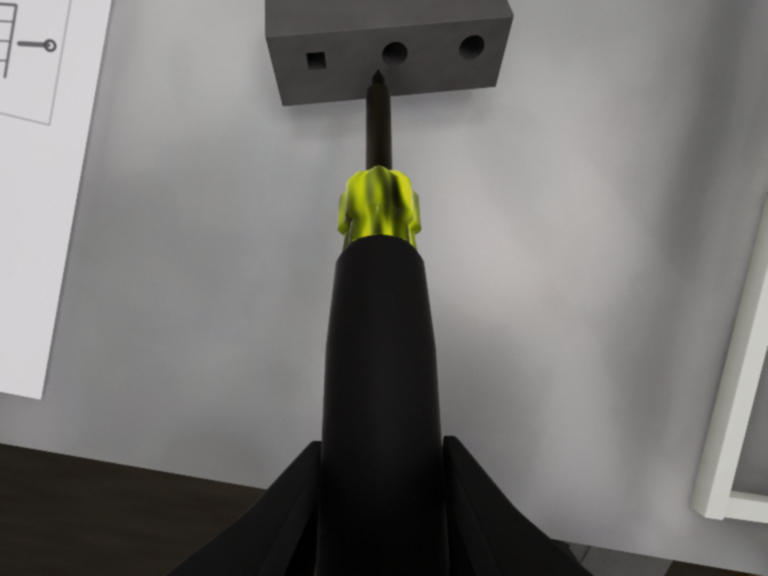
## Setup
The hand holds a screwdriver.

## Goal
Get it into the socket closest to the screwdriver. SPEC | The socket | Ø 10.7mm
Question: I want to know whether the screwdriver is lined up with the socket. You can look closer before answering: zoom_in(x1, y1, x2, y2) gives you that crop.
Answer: zoom_in(320, 20, 440, 140)
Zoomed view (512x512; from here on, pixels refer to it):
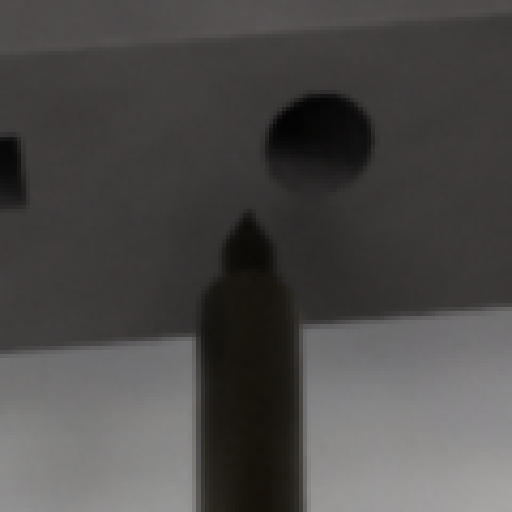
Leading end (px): (247, 208)
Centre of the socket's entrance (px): (318, 146)
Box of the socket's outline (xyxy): [263, 93, 374, 196]
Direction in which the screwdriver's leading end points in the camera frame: [-0.01, -0.87, 0.49]
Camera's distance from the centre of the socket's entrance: 20.4 cm
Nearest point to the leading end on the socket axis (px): (334, 218)
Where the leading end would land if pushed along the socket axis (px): (234, 136)
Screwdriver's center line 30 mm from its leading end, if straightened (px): (291, 440)

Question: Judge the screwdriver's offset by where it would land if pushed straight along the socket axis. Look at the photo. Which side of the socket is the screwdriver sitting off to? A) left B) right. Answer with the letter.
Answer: A

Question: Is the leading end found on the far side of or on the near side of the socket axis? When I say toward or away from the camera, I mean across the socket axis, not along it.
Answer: Near side

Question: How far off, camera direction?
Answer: 3.2 mm too close to the camera.

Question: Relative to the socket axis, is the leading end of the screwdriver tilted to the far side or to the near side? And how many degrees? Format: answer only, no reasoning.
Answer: Far side, 3 degrees

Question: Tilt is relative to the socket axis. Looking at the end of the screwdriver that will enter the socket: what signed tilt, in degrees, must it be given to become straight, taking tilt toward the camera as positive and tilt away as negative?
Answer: 3°

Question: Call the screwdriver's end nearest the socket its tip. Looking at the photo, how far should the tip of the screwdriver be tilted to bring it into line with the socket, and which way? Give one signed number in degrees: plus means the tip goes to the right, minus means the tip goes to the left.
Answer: -6°

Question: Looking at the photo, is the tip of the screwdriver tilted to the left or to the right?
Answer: To the right.
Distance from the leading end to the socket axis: 8.3 mm
